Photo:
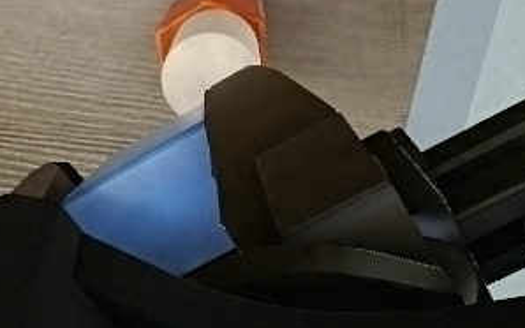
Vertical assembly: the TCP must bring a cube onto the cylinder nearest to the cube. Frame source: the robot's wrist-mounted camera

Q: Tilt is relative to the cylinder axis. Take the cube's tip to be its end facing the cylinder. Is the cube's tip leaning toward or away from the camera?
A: It's leaning away from the camera.
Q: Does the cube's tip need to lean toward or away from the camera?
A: It needs to lean toward the camera.
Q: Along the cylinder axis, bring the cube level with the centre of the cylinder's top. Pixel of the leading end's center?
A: [205, 110]
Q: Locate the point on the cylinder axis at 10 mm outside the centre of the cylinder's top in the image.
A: [209, 95]
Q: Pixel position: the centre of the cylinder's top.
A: [211, 81]
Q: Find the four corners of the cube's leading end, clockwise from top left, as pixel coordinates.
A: [106, 157], [220, 92], [285, 204], [169, 265]
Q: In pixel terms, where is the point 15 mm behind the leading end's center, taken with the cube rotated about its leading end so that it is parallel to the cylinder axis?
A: [187, 223]
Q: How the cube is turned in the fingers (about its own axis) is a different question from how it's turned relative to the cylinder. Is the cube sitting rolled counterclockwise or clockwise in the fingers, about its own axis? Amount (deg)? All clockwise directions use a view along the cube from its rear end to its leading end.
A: 1° counterclockwise
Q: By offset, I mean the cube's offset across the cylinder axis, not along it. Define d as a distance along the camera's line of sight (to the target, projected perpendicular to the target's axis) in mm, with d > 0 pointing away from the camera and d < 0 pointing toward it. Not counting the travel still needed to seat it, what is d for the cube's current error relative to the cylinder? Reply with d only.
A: 8.9
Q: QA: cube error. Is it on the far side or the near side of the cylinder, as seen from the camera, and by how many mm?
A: Far side, 8.9 mm
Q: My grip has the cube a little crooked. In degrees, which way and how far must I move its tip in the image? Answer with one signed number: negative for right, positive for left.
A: 4°
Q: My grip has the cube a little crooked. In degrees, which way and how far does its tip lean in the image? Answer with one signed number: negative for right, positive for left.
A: -4°
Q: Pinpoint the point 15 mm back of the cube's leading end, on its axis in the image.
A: [185, 205]
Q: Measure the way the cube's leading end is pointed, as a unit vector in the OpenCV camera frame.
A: [0.11, -0.06, 0.99]
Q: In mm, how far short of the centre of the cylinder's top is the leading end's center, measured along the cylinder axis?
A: 36.9 mm
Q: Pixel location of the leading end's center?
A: [194, 180]
